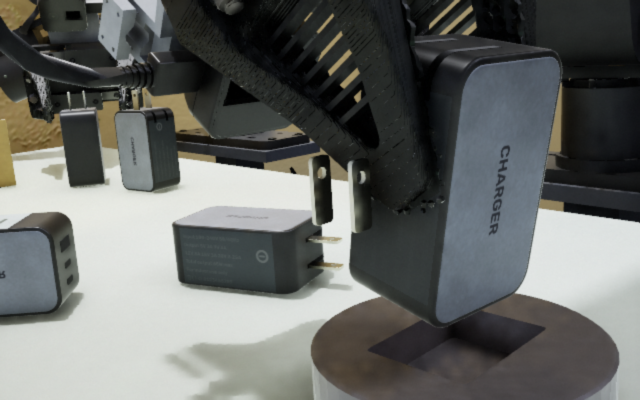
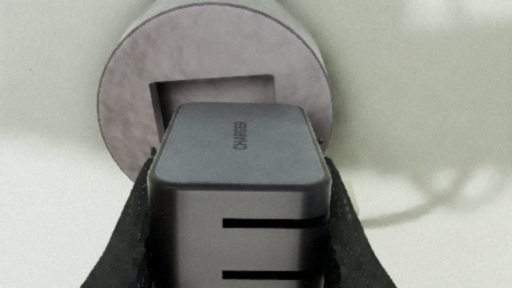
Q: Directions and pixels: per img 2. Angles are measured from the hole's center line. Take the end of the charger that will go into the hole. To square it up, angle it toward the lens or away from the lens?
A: Toward the lens

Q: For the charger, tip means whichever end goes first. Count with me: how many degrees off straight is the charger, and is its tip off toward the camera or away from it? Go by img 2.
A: 10 degrees, away from the camera.

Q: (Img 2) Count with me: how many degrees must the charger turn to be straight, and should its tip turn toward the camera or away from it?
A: 10 degrees, toward the camera.

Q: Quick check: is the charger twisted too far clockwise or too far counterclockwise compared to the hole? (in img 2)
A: clockwise

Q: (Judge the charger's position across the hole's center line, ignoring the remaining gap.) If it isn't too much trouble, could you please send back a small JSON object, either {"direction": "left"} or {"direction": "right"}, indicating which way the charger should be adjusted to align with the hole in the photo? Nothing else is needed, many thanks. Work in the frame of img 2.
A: {"direction": "left"}

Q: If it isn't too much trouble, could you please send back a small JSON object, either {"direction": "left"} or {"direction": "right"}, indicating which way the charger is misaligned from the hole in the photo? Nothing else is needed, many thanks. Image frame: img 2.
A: {"direction": "right"}
